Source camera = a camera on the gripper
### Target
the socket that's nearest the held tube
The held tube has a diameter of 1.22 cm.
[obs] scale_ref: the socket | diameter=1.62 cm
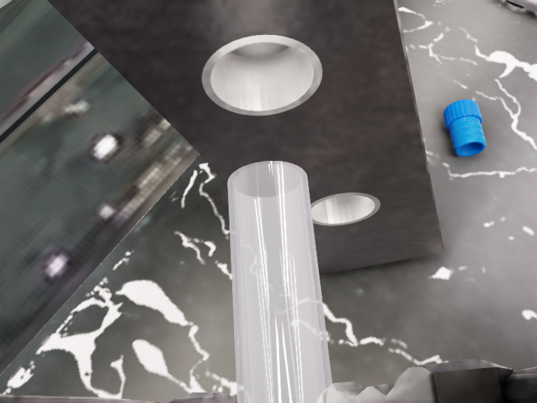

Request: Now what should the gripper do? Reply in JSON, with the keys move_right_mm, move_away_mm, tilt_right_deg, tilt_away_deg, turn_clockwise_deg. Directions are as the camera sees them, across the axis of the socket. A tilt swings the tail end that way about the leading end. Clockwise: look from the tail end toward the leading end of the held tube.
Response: {"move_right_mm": 0.6, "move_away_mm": -5.2, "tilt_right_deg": 0, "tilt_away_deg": 0, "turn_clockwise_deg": 0}
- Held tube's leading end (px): (267, 181)
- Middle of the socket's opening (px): (262, 79)
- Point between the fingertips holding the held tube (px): (283, 368)
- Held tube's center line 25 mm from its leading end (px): (281, 348)
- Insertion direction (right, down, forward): [-0.07, -0.89, 0.44]
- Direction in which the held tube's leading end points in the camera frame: [-0.07, -0.89, 0.45]
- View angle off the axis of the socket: 50.1 degrees
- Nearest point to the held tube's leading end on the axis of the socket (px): (269, 164)
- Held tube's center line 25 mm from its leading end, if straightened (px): (281, 348)
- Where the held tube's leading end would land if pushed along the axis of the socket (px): (260, 100)
